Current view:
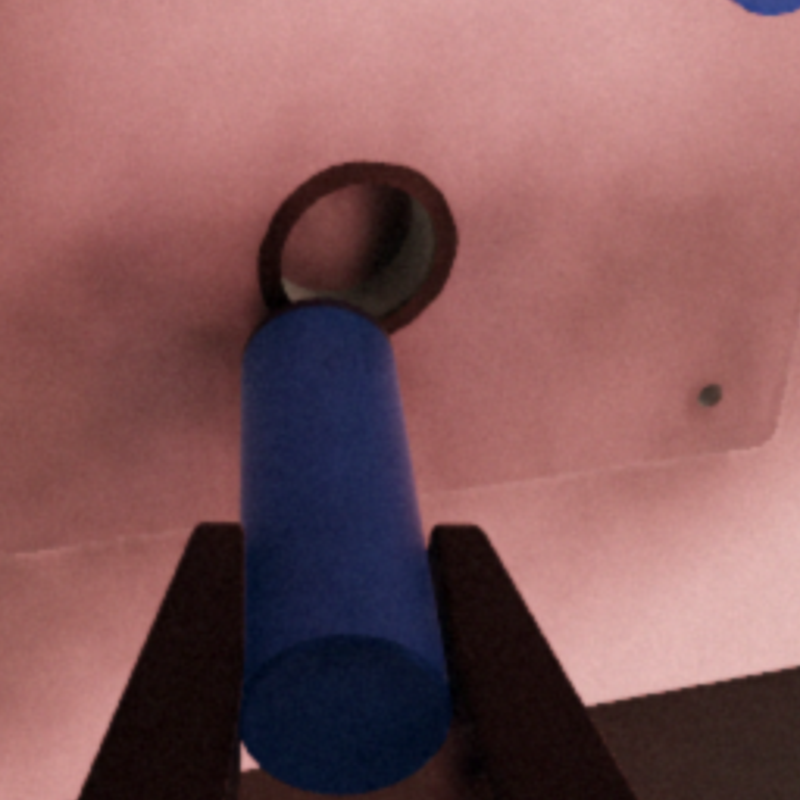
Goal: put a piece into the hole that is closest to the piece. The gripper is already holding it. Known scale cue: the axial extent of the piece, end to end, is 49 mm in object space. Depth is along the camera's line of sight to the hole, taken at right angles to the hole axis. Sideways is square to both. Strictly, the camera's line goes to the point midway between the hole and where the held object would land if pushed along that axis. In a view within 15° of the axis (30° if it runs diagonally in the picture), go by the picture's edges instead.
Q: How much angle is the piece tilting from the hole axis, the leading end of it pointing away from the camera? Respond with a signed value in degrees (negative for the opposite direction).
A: 7
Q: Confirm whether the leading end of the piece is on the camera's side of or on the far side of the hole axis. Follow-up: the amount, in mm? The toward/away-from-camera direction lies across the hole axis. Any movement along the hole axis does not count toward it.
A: 6.3 mm to the far side
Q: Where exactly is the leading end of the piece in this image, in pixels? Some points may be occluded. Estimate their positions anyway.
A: (317, 361)
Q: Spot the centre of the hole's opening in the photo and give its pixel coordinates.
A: (359, 257)
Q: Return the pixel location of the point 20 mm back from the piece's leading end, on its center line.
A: (326, 477)
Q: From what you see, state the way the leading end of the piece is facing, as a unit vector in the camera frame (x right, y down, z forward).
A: [-0.02, -0.42, 0.91]
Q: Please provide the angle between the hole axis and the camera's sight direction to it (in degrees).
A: 34
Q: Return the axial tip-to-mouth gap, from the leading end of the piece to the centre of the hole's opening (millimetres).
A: 3.6
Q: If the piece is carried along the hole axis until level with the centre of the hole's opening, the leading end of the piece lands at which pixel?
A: (308, 343)
